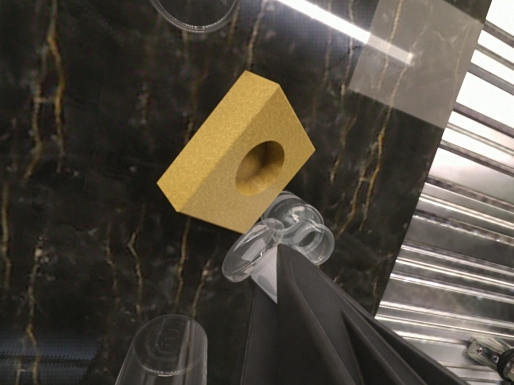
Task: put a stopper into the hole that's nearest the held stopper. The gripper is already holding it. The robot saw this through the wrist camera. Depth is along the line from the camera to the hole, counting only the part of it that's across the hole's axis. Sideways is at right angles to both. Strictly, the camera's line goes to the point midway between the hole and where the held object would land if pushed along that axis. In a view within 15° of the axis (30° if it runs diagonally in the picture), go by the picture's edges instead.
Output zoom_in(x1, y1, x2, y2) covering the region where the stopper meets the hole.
zoom_in(80, 60, 370, 350)
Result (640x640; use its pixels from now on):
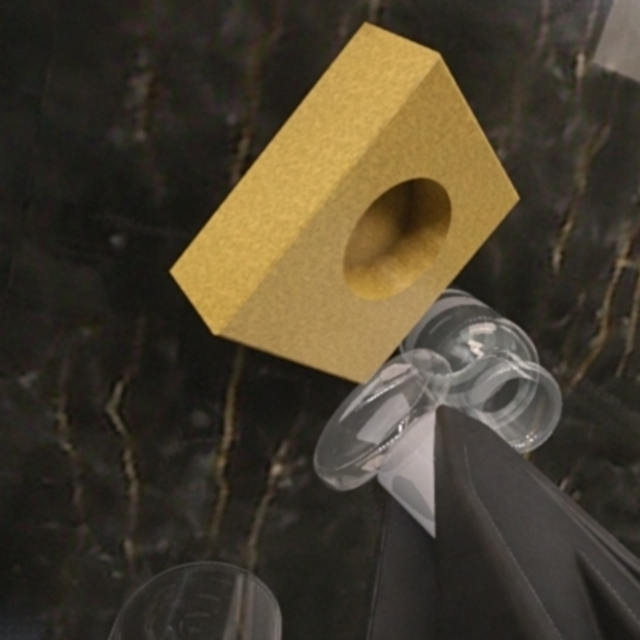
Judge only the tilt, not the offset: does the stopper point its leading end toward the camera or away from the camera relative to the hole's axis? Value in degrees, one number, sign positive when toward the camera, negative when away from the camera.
+6
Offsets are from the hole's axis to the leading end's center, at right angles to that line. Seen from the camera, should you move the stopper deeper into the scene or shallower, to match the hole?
Deeper
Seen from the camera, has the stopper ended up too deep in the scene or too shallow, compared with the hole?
Too shallow
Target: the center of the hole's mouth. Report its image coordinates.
(400, 242)
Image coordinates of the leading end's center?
(377, 410)
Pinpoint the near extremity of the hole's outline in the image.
(370, 203)
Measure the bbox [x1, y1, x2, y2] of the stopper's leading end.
[310, 344, 436, 473]
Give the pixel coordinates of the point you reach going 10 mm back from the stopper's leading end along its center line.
(408, 441)
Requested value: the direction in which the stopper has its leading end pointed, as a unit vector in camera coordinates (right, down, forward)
[-0.67, -0.56, 0.48]
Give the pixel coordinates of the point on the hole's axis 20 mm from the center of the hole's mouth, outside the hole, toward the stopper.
(447, 279)
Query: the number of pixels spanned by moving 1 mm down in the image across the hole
3.5
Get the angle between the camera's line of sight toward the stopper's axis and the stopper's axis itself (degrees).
69
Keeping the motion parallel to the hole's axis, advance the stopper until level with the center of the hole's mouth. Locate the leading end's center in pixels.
(296, 318)
